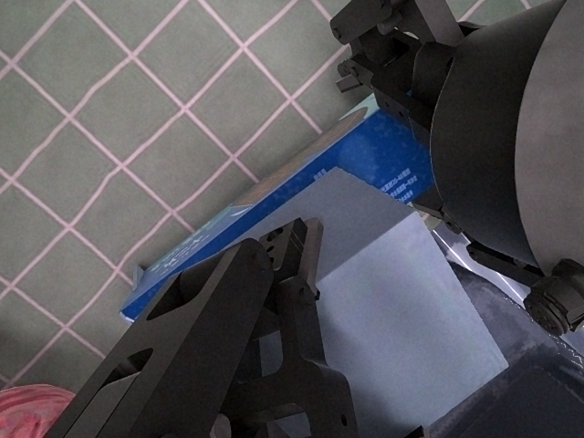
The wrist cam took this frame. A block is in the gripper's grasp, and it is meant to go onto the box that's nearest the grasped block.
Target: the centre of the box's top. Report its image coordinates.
[317, 216]

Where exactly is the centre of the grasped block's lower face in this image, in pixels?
[316, 269]

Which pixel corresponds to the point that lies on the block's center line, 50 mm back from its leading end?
[355, 324]

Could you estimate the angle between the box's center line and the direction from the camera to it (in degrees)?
16.7°

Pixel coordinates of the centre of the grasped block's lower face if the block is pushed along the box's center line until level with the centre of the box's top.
[309, 259]

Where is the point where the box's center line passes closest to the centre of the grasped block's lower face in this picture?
[325, 222]

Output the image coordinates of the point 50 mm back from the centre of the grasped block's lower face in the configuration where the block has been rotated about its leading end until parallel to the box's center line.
[348, 311]

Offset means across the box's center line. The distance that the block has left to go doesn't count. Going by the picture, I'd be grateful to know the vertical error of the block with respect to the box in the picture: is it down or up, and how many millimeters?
Down, 22 mm

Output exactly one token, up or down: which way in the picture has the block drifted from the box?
down

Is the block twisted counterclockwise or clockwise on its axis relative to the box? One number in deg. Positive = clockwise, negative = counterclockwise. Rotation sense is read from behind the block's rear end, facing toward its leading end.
0.9

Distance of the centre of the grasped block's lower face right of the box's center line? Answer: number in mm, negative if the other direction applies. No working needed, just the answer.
-4

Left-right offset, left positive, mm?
4 mm

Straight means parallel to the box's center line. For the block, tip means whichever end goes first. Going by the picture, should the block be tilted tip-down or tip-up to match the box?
tip-down

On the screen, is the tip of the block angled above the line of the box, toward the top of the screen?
Yes

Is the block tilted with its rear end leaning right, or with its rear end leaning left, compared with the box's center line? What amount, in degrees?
right, 3.4°

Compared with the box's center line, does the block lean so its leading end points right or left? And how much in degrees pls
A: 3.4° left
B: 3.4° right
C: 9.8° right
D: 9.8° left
A

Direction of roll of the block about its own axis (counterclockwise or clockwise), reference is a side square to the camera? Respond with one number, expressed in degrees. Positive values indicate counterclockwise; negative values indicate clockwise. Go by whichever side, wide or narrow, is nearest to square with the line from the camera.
1.5
